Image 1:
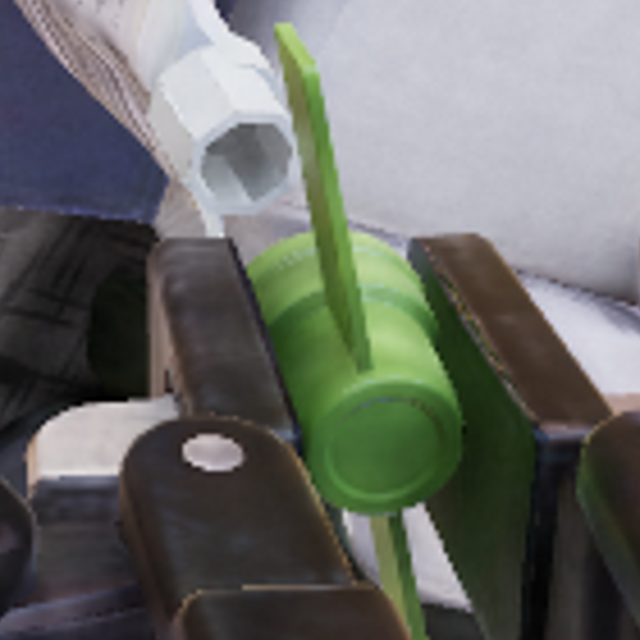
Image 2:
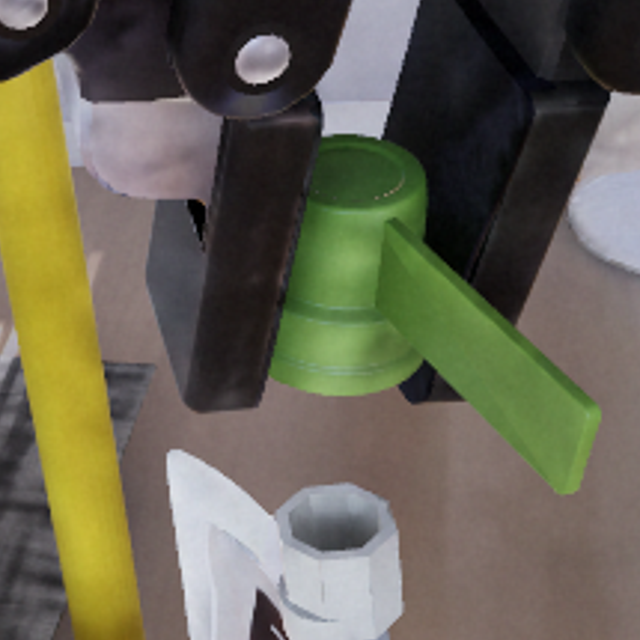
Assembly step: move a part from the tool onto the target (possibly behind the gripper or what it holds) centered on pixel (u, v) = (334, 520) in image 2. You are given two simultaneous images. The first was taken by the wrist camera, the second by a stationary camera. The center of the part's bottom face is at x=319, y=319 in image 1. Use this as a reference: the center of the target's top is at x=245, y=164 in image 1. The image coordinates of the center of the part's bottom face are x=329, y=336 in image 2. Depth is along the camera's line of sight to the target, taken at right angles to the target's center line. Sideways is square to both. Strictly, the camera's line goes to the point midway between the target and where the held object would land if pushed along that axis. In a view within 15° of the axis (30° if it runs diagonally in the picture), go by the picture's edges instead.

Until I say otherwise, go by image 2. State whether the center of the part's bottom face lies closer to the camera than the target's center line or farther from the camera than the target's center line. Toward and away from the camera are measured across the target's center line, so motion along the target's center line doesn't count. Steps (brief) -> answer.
Image 2: leading end at x=329, y=336, target at x=334, y=520
Image 1: leading end at x=319, y=319, target at x=245, y=164
Let g be the gap along the axis, d the offset away from image 2's camera, and s the offset to the right in image 2
s ≈ 1.1 mm
In image 2 it looks 18.1 mm out along the axis: 0.74 g + 0.67 d = 18.1
In image 1 it looks -1.7 mm across the axis (right is positive): -0.71 d - 0.71 s = -1.7
Solving: g = 23.3 mm, d = 1.3 mm
Final answer: Farther
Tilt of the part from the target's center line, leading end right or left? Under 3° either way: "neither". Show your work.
Leading end at x=329, y=336
20 mm back along its center line: x=348, y=168
If it were straight, that would be at x=313, y=159
The difference has a component of 33.5 px right
At about 11.67 px/mm, that's 33.5 / 11.67 = 2.9 mm
Its rear end leans asin(2.9 / 20) = 8° that way, so its leading end points left
Final answer: Left
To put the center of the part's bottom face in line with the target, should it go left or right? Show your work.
Leading end at x=329, y=336, target at x=334, y=520
Gap along the axis ≈ 23.2 mm
Pushed straight on, it lands at x=344, y=512
Its miss has a component of 10.5 px right
Scale that way ≈ 9.88 px/mm
Offset = 10.5 / 9.88 = 1.1 mm
Final answer: Left
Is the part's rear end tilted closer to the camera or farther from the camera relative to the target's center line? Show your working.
If it were straight, the part would be seen about 55° from end-on
It's seen about 50° from end-on
Its rear end leans 55 - 50 = 5° closer to the camera, so its leading end points farther from the camera
Final answer: Closer
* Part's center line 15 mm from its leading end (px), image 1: x=369, y=415
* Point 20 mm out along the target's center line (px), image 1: x=321, y=286
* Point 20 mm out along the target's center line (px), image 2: x=320, y=370
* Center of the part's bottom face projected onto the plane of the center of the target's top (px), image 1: x=231, y=174
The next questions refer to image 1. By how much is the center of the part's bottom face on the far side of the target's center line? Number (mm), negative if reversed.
+0.2
